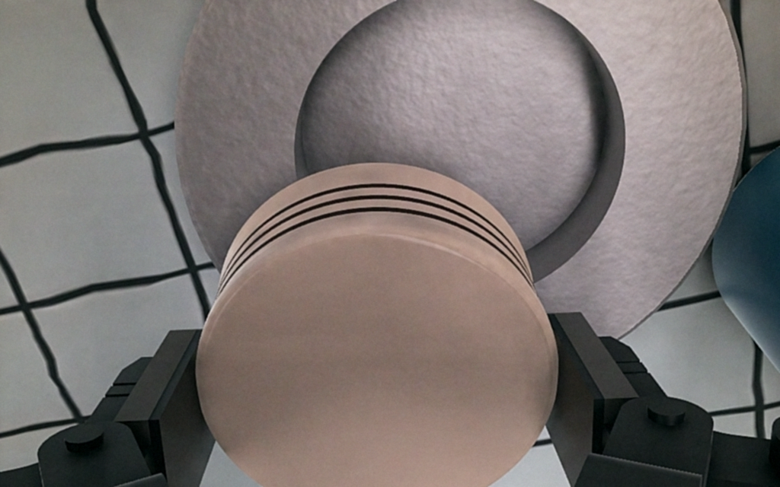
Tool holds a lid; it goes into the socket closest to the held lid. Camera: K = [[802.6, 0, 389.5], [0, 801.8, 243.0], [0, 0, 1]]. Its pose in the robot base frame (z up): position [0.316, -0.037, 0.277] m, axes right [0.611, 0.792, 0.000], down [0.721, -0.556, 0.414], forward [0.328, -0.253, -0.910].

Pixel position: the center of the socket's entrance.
(459, 157)

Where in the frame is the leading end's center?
(376, 307)

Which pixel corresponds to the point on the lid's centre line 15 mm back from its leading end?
(377, 350)

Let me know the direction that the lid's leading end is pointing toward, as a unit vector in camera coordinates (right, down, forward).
[-0.02, -0.47, 0.88]

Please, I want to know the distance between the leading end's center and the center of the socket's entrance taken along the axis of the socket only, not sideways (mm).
13.8

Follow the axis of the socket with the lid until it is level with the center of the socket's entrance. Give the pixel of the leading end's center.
(377, 276)

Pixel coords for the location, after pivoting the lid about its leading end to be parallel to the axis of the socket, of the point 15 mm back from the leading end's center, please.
(375, 346)

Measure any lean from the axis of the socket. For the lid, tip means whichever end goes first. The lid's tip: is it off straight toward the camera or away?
Toward, by 4°.

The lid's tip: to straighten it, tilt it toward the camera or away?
Away, by 4°.

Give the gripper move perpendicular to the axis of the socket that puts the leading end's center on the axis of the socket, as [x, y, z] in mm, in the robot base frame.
[-11.2, 29.9, 0.0]

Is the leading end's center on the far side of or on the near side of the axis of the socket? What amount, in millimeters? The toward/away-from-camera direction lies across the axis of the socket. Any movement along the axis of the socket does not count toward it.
25.5 mm to the far side

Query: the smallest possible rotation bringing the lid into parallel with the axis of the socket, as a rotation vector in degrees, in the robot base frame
[-1, -4, 0]

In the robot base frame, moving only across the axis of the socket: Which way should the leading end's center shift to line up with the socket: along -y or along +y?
+y

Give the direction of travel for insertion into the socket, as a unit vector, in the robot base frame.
[0.00, 0.00, -1.00]
